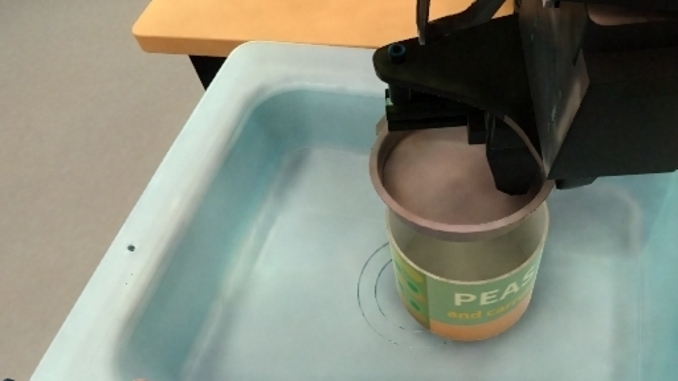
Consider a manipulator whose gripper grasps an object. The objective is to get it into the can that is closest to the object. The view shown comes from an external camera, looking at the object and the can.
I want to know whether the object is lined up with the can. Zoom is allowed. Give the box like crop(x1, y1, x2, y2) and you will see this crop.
crop(290, 70, 590, 370)
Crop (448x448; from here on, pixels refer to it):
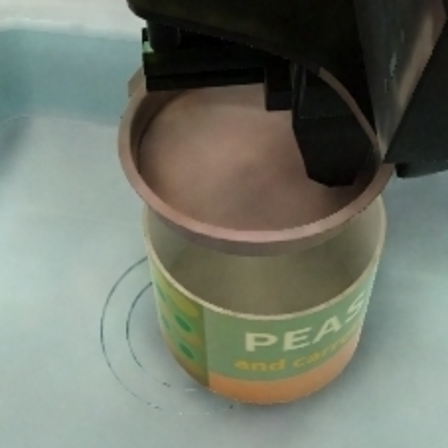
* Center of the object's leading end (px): [252, 160]
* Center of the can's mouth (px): [260, 212]
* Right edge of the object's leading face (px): [376, 163]
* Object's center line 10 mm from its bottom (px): [253, 133]
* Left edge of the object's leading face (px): [135, 157]
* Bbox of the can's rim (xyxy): [147, 125, 381, 315]
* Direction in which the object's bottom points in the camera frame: [0.14, 0.65, 0.75]
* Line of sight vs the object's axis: 41.7°
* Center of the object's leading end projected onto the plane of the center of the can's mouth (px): [251, 199]
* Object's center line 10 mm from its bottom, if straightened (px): [252, 135]
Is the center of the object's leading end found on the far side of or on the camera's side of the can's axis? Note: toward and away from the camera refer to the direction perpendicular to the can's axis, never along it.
Far side
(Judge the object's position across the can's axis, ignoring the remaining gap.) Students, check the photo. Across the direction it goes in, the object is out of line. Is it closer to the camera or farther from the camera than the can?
Farther
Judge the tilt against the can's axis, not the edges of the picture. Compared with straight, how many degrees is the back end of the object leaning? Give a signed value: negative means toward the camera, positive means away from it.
+4.1°
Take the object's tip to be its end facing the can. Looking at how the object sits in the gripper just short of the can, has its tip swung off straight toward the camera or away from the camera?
Its tip has swung 4.1° toward the camera.
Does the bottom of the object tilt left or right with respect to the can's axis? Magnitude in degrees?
Left, 0.7°
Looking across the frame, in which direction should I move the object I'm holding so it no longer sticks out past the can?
To the right.
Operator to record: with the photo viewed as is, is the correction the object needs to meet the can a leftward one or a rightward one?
Rightward
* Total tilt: 4.1°
